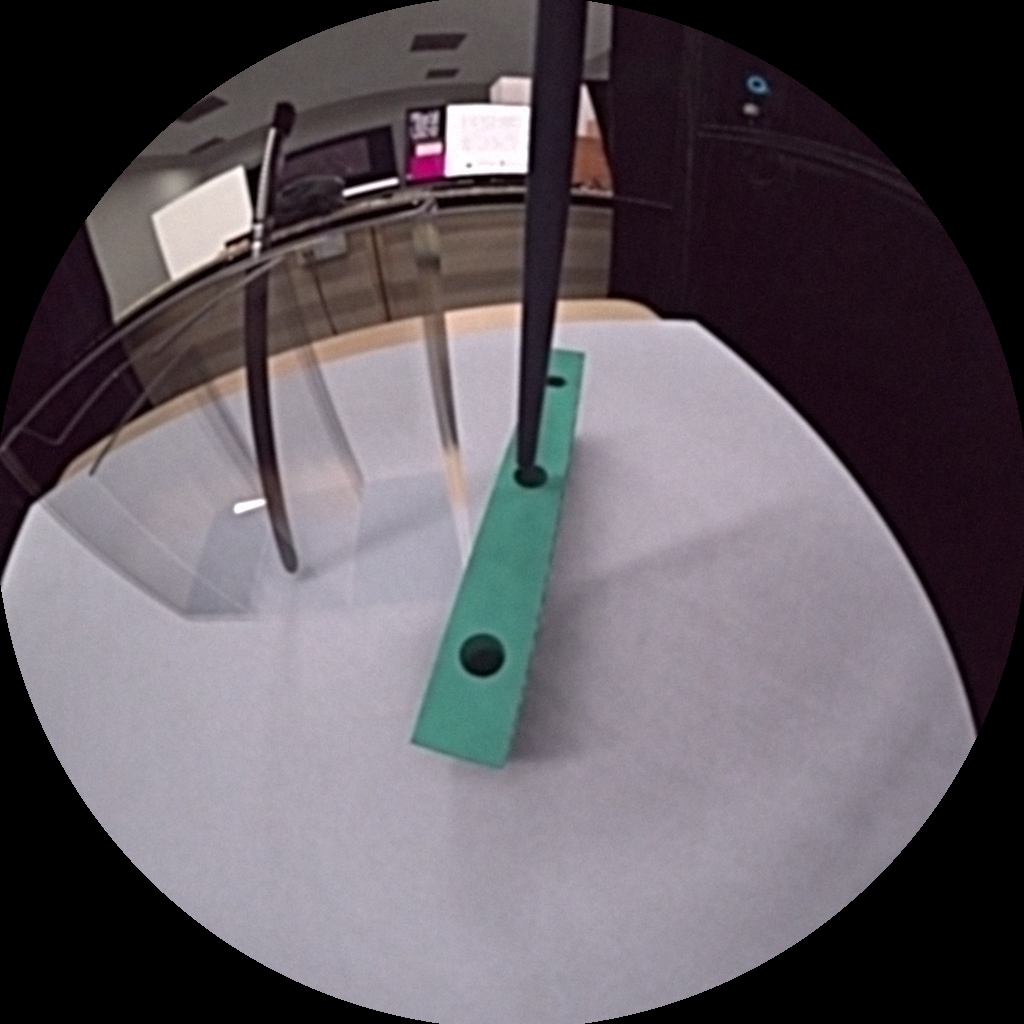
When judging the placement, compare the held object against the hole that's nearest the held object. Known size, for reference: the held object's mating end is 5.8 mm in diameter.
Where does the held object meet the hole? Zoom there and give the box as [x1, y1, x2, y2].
[440, 330, 610, 500]
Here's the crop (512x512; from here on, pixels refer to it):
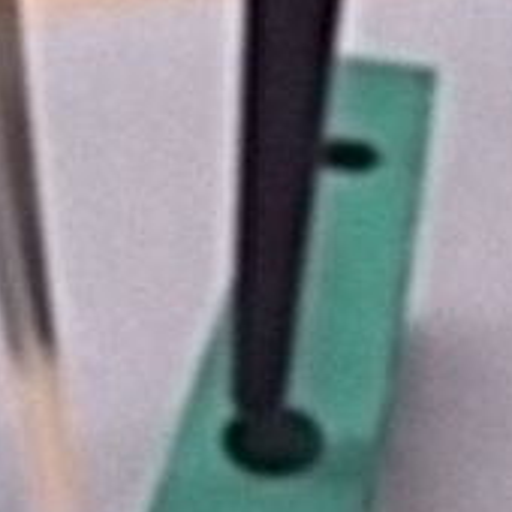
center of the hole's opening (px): (273, 439)
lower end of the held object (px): (256, 414)
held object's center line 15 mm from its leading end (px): (272, 234)
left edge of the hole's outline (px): (220, 437)
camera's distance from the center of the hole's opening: 8.2 cm
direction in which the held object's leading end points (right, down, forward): [-0.05, 0.68, 0.73]
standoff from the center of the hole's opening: 5.0 mm
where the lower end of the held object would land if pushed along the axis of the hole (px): (254, 460)
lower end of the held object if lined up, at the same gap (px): (275, 393)
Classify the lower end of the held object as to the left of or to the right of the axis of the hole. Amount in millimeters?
1.3 mm left
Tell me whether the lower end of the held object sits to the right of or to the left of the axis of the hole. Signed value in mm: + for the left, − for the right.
1.3
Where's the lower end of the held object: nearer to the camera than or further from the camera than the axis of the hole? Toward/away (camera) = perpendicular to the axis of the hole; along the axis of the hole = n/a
nearer
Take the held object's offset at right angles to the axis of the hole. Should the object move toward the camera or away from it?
away
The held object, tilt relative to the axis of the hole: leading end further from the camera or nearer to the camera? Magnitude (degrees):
6 degrees nearer
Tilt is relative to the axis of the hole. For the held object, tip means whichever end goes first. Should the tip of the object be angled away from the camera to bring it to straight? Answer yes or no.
yes
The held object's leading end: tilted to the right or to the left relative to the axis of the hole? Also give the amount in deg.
3 degrees left
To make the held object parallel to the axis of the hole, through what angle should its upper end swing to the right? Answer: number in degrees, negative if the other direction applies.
-3
